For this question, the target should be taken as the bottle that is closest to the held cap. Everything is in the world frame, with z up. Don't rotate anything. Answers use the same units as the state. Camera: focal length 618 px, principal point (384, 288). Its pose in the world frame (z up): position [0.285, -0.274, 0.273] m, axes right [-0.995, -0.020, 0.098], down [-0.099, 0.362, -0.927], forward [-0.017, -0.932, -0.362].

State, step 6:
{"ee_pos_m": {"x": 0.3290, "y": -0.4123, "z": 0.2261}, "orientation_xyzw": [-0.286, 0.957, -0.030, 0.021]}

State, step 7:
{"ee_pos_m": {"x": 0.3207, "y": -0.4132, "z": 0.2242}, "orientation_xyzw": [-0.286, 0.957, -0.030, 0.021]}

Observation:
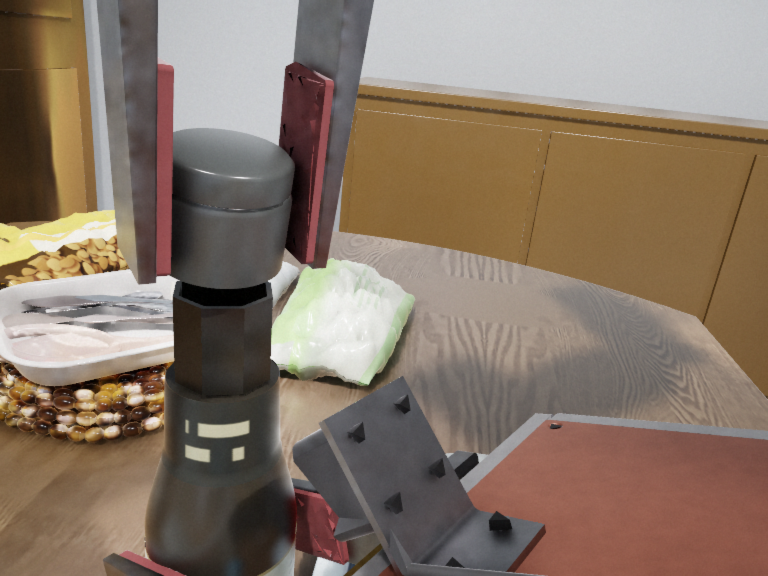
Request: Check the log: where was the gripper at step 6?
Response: {"x": 0.3290, "y": -0.4123, "z": 0.2261}

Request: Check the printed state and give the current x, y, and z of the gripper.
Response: {"x": 0.3207, "y": -0.4132, "z": 0.2242}
